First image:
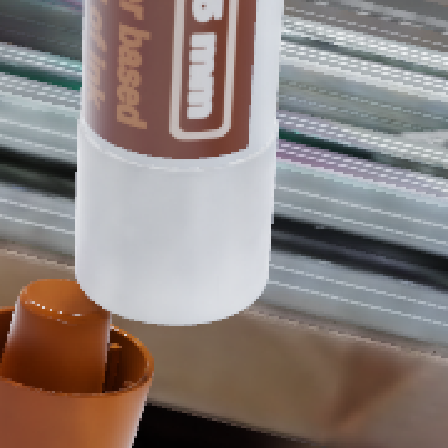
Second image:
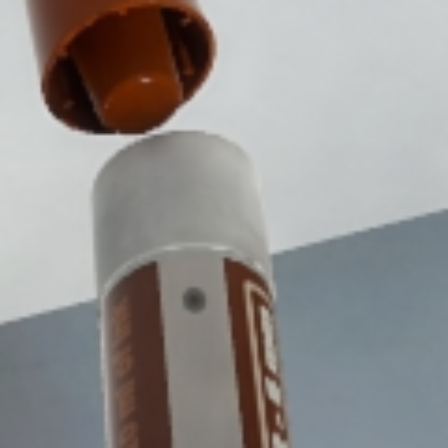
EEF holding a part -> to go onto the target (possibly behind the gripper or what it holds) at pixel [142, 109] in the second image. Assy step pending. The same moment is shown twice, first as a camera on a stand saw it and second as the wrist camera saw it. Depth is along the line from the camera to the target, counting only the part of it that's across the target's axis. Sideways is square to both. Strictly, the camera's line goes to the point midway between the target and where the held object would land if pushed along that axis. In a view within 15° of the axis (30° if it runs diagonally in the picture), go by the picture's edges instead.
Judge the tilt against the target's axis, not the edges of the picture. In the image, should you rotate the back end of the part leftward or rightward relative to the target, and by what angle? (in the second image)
Rightward, 10°
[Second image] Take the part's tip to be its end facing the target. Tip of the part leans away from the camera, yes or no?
Yes
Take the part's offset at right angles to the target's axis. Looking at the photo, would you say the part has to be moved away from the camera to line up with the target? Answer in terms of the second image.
No
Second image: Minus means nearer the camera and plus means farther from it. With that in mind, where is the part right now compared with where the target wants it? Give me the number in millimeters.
+9.1 mm
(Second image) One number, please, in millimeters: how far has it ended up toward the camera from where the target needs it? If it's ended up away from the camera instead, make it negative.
-9.1 mm
